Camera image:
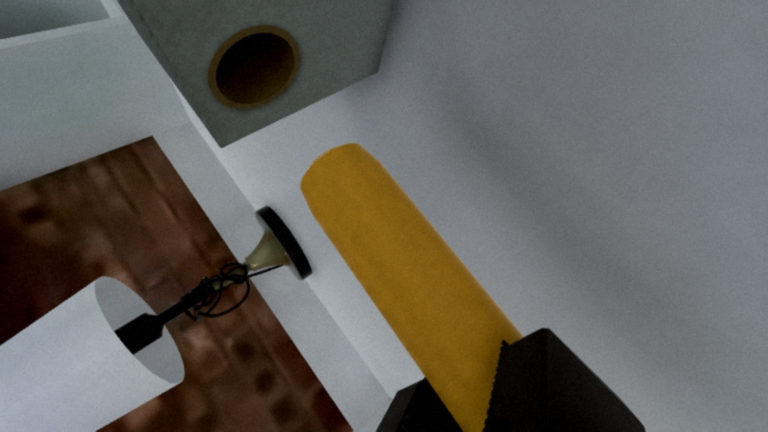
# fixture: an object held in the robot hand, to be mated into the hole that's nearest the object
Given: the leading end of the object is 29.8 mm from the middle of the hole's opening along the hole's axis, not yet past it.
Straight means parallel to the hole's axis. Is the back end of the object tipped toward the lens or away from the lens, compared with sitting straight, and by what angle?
Toward the lens, 3.9°
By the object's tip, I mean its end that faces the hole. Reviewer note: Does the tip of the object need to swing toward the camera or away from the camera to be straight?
The tip needs to swing 3.9° toward the camera.
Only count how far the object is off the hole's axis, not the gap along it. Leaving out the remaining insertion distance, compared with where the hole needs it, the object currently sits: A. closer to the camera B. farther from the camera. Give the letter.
A
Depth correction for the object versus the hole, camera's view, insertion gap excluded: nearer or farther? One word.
farther
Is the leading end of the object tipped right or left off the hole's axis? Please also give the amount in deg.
0.4° right
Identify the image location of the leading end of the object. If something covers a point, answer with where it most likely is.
(327, 163)
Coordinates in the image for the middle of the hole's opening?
(258, 71)
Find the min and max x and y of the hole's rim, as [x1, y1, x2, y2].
[215, 32, 294, 103]
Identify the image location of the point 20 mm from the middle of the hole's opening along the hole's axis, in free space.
(306, 134)
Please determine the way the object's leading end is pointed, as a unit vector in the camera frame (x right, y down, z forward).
[-0.60, -0.78, 0.19]
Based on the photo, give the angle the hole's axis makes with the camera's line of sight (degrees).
50.0
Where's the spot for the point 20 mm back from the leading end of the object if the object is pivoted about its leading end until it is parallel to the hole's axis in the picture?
(384, 236)
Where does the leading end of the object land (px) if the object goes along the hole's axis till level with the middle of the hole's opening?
(251, 63)
